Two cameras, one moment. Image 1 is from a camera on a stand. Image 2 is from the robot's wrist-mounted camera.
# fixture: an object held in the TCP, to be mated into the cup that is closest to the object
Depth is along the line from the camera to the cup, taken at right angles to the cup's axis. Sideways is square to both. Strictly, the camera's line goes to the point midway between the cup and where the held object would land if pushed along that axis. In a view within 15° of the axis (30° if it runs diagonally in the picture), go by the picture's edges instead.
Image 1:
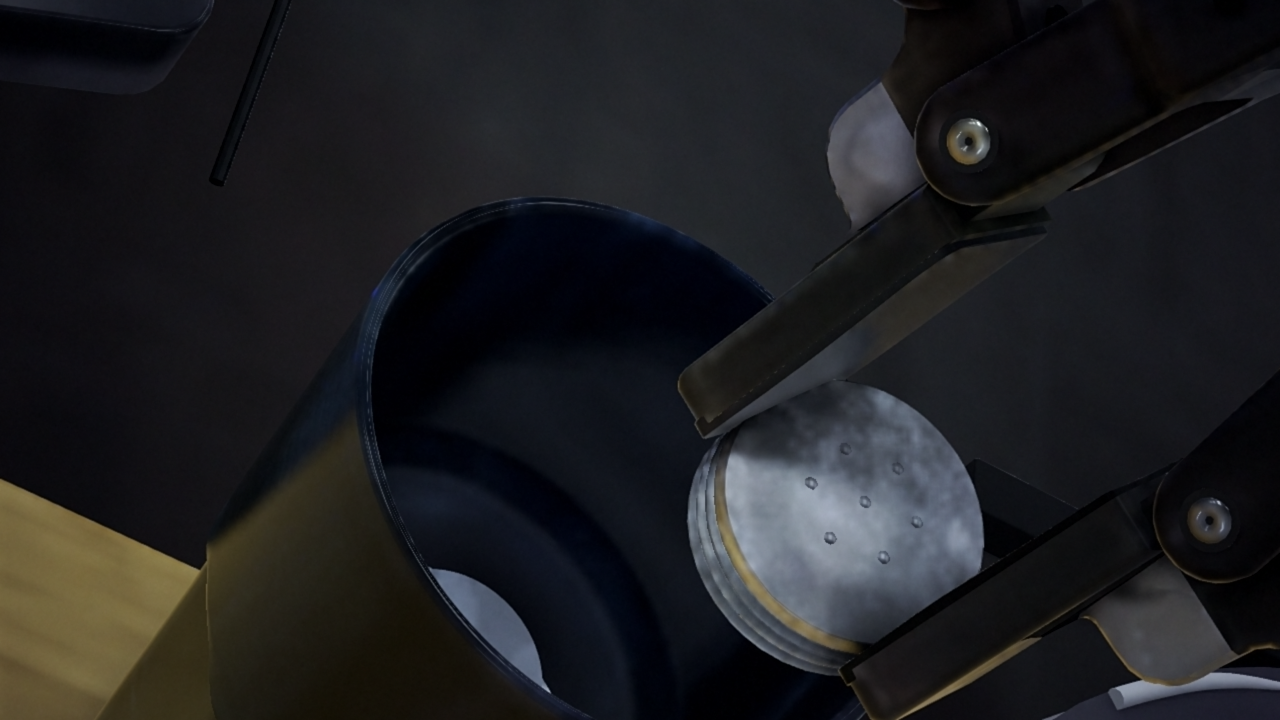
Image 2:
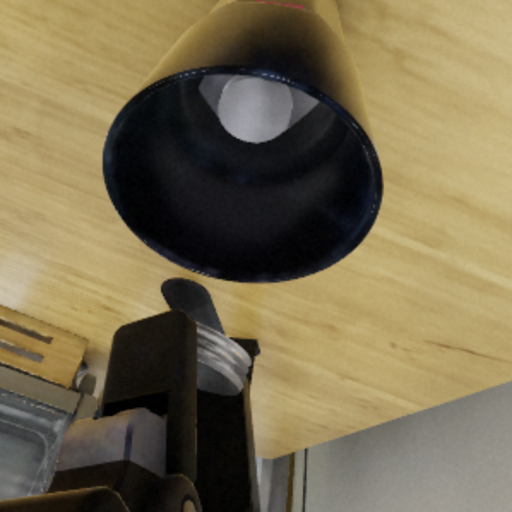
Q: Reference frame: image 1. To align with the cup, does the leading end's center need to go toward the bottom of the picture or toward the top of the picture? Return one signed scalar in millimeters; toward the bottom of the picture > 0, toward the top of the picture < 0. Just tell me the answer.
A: -18.8
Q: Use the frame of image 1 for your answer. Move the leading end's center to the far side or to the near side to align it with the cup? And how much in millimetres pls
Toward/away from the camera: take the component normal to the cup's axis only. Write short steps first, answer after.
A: Image 1: leading end at [820, 539], cup at [648, 466]
Image 2: leading end at [199, 342], cup at [231, 201]
Let g be the gap along the axis, d the offset away from image 1's camera, and s the offset downward in image 1
s ≈ 18.8 mm
In image 1 it looks 8.0 mm out along the axis: 0.72 g + 0.7 d - 0.03 s = 8.0
In image 2 it looks 40.7 mm out along the axis: 0.69 g - 0.53 d + 0.49 s = 40.7
Solving: g = 30.7 mm, d = -19.4 mm
=> 19.4 mm to the far side
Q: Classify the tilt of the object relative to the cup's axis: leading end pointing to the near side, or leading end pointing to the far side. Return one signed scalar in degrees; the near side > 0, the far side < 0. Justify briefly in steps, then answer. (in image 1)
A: If it were straight, the object would be seen about 47° from end-on
It's seen about 34° from end-on
Its back end leans 47 - 34 = 13° to the near side, so its leading end points to the far side
=> -13
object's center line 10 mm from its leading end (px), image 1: [861, 503]
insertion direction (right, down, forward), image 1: [-0.52, 0.51, 0.68]
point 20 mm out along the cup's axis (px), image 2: [218, 255]
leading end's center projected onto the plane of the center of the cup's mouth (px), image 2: [219, 259]
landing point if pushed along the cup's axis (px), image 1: [666, 667]
